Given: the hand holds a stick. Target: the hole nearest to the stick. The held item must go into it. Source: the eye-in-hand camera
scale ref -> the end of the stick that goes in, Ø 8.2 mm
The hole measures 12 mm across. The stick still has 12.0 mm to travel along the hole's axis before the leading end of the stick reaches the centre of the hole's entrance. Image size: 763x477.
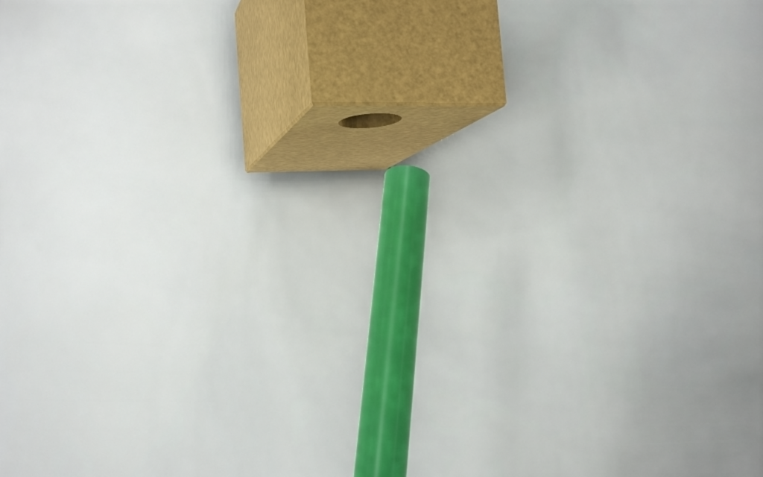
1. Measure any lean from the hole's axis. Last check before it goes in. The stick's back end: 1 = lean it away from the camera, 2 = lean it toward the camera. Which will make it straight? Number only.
1
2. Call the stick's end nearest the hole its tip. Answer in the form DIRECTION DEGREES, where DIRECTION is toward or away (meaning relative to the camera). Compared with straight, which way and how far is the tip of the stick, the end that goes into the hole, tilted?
away 19
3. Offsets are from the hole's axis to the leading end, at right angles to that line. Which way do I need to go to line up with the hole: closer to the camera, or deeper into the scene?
Deeper into the scene.
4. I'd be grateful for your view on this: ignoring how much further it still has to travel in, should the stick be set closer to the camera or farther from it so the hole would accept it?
farther
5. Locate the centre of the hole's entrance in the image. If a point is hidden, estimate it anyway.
(369, 121)
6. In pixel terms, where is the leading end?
(407, 176)
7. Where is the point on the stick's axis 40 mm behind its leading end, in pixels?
(385, 404)
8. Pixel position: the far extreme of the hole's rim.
(371, 127)
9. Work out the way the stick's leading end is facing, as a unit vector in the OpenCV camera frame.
[0.10, -0.91, 0.39]
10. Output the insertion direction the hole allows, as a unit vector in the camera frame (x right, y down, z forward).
[-0.08, -0.99, 0.07]
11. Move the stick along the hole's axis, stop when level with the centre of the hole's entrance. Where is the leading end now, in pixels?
(401, 108)
